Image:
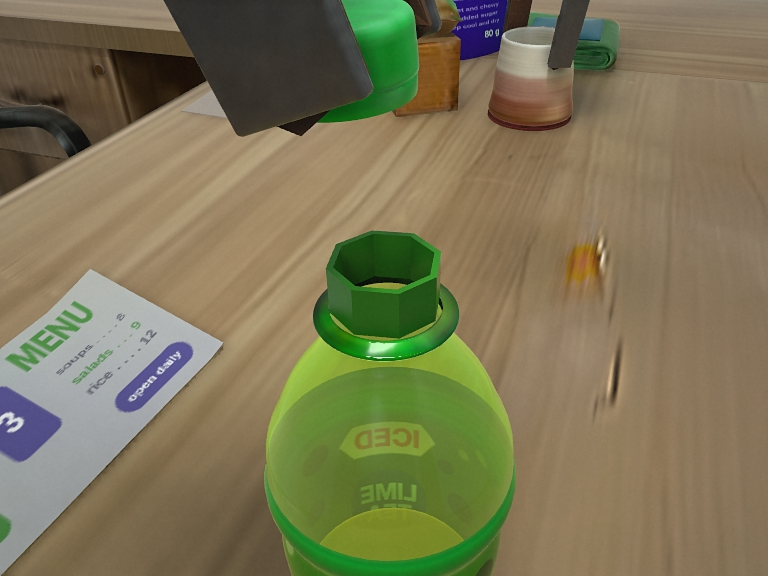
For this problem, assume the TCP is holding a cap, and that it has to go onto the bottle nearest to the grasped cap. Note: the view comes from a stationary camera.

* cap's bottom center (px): (342, 94)
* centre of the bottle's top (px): (384, 259)
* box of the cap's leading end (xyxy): [267, 70, 417, 123]
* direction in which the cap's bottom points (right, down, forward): [0.08, 0.82, 0.57]
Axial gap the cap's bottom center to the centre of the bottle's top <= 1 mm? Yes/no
no
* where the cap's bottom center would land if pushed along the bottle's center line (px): (351, 237)
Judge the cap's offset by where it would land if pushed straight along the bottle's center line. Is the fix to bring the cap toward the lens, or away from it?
Toward the lens, 9.6 mm.
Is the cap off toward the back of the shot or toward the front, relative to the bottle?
Toward the back
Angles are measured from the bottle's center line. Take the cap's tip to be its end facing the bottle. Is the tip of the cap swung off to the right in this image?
Yes.
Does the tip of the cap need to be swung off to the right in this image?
No.
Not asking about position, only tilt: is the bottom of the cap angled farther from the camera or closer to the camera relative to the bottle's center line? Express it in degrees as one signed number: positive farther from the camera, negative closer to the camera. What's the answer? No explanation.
-1
